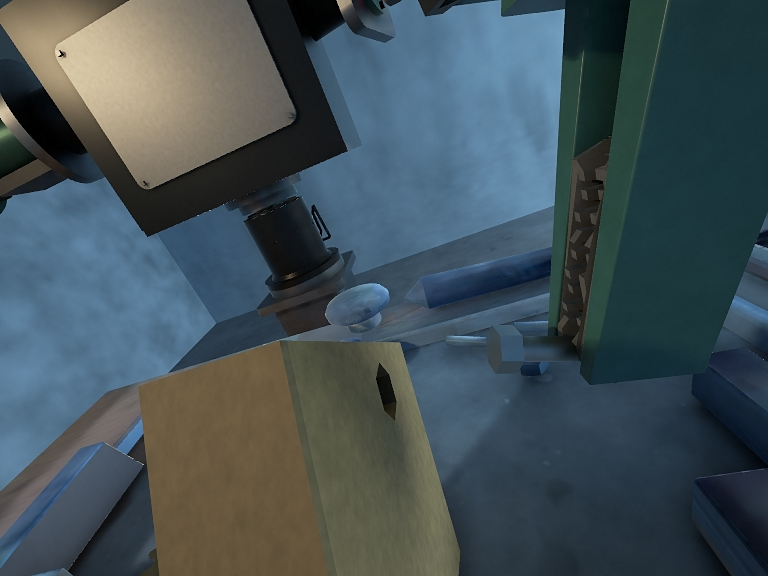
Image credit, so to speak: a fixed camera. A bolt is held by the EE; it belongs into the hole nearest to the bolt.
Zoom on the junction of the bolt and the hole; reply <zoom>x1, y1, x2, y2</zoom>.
<zoom>340, 220, 610, 490</zoom>
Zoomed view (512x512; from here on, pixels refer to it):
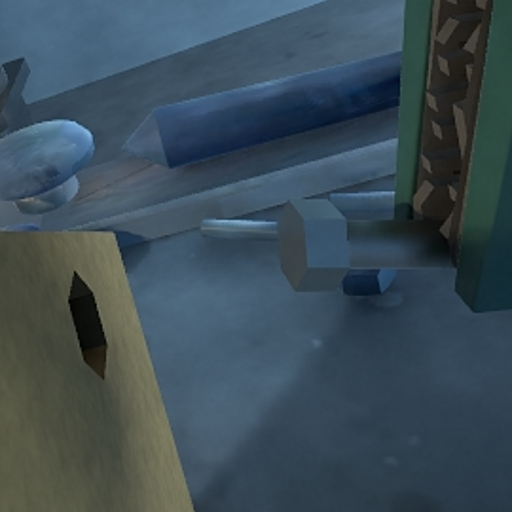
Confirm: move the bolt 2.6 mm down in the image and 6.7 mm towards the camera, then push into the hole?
Not yet. Tilt the bolt's tail end 14.4° up in the image and 17.9° towards the camera, pivoting on its leading end. Then make that move, and slide it straight in.
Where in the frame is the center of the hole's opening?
(89, 324)
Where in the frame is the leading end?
(291, 244)
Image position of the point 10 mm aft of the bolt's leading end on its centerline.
(371, 244)
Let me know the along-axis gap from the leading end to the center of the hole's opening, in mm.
25.7 mm
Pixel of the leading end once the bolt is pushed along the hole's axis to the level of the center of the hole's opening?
(96, 299)
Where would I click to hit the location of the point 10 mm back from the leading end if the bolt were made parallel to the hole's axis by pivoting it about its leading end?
(373, 221)
